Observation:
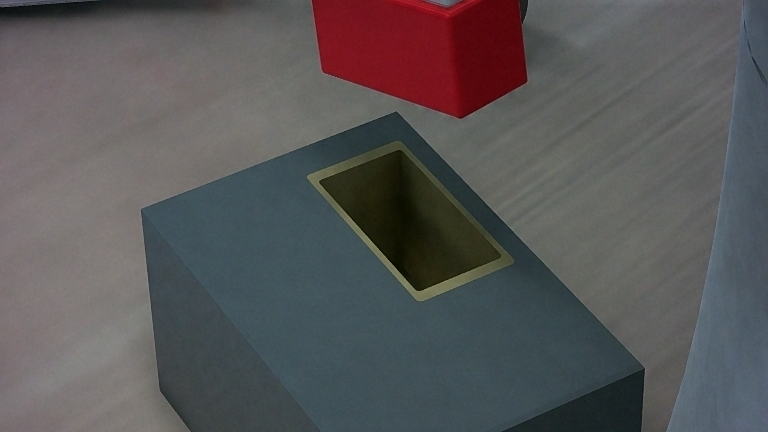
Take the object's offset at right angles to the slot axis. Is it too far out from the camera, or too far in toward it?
Too far in toward the camera, 1.2 mm.

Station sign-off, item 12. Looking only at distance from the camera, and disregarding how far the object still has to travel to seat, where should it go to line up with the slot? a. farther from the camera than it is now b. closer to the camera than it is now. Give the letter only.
a

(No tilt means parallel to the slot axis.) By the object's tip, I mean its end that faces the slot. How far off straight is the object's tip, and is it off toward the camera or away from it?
13°, toward the camera

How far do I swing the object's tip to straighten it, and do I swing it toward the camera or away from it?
13°, away from the camera

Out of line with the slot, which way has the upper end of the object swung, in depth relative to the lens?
Away from the lens

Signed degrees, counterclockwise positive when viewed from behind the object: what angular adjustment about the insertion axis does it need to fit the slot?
-14

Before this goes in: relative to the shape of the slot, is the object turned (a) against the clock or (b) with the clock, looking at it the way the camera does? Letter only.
a

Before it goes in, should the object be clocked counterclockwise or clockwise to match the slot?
clockwise

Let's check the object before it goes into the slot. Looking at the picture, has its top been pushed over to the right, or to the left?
Left

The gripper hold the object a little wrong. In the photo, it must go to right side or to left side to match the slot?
Left side

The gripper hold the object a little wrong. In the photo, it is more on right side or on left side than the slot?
Right side

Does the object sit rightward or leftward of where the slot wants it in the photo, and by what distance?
Rightward, 3.3 mm
